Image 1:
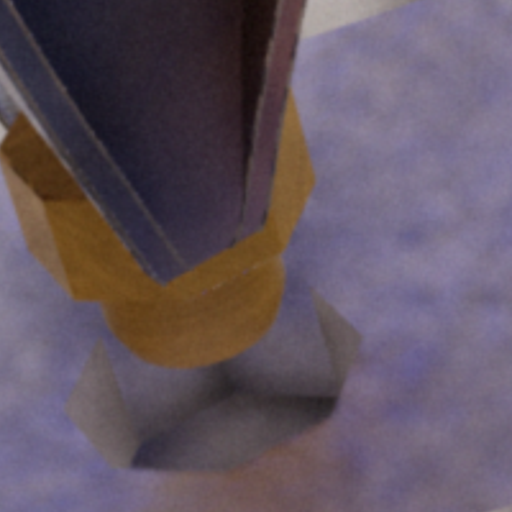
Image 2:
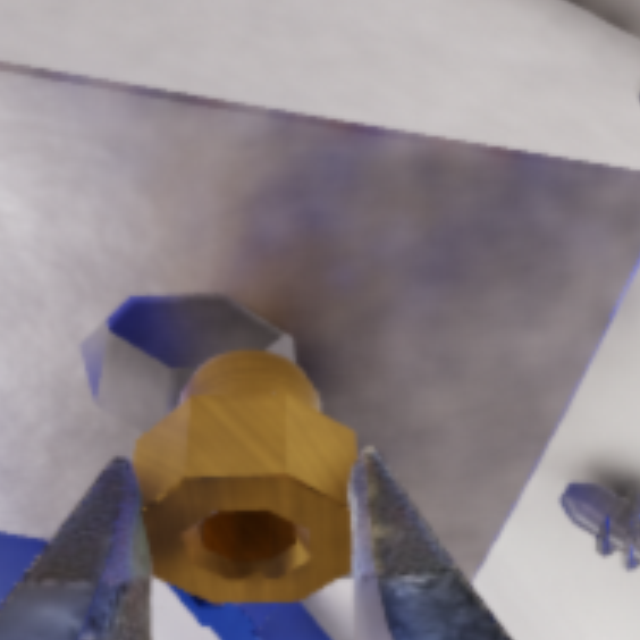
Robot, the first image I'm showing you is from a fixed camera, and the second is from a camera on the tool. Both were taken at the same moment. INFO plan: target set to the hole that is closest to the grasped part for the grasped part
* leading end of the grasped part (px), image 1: (201, 319)
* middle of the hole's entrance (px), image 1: (211, 373)
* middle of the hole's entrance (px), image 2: (190, 373)
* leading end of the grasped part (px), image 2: (250, 389)
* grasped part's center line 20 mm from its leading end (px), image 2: (247, 531)
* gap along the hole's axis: 0.4 mm
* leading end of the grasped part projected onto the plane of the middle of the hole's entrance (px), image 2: (250, 387)
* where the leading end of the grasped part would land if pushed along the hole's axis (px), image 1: (203, 322)
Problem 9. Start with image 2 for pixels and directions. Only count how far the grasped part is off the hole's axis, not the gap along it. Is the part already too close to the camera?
No
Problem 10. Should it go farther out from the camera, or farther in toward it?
Farther in toward the camera, 1.5 mm.
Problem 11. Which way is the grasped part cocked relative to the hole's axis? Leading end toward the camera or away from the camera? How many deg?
toward, 1°
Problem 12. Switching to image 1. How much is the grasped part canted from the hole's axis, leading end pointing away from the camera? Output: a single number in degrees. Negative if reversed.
-1
